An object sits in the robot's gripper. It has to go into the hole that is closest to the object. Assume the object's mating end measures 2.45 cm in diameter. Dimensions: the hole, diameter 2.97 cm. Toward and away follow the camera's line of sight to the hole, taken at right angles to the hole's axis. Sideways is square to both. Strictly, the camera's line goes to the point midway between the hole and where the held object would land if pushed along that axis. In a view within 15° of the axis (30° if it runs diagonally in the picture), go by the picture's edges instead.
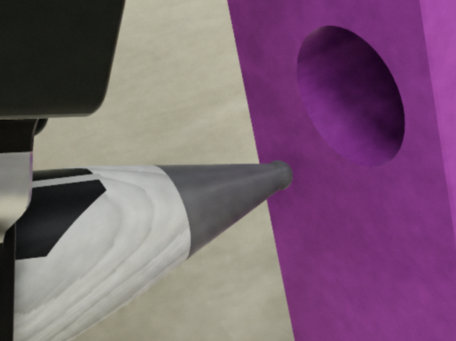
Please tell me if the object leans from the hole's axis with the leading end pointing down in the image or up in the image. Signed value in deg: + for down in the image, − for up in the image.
8
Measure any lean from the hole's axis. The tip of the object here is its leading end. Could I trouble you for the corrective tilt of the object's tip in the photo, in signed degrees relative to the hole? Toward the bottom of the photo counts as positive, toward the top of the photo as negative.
-8°
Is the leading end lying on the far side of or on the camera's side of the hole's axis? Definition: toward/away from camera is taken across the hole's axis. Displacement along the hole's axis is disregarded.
Far side
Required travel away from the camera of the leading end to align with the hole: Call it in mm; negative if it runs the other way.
-13.3
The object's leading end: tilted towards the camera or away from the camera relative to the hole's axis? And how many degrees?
4° towards
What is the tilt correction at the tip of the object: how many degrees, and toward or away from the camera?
4° away from the camera
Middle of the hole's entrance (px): (348, 97)
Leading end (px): (290, 171)
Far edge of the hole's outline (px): (309, 118)
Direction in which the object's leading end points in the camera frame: [0.85, -0.24, 0.47]
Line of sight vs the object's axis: 60°
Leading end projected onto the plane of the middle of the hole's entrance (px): (331, 149)
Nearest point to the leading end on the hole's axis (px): (306, 118)
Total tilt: 9°
